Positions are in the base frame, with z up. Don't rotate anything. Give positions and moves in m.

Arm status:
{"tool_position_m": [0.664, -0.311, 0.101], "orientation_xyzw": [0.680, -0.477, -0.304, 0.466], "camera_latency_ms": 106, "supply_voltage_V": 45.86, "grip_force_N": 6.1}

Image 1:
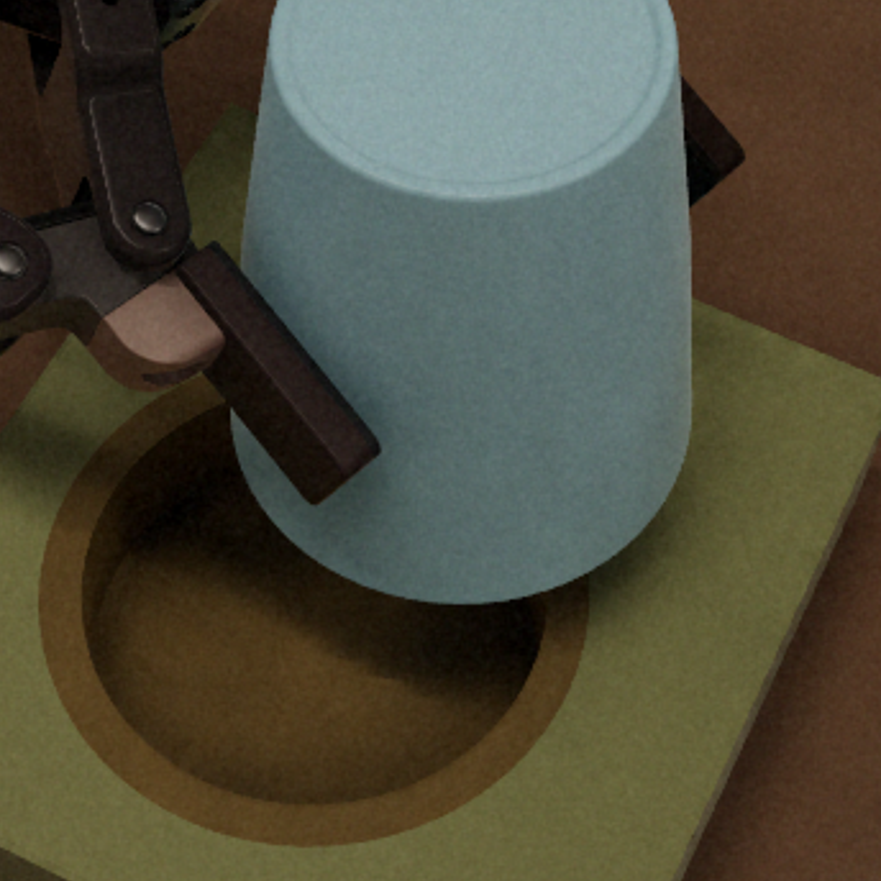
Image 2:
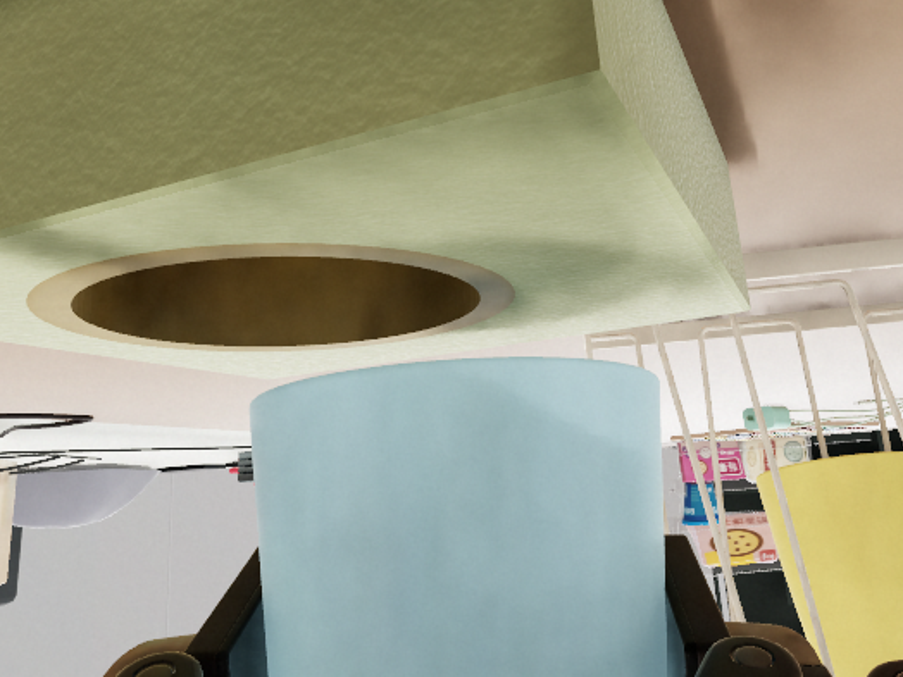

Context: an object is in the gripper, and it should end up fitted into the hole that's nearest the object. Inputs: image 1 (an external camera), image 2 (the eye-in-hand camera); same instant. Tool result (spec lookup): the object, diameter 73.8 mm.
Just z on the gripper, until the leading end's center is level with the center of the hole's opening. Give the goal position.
[0.664, -0.311, 0.082]

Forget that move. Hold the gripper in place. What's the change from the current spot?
[0.000, 0.000, 0.000]
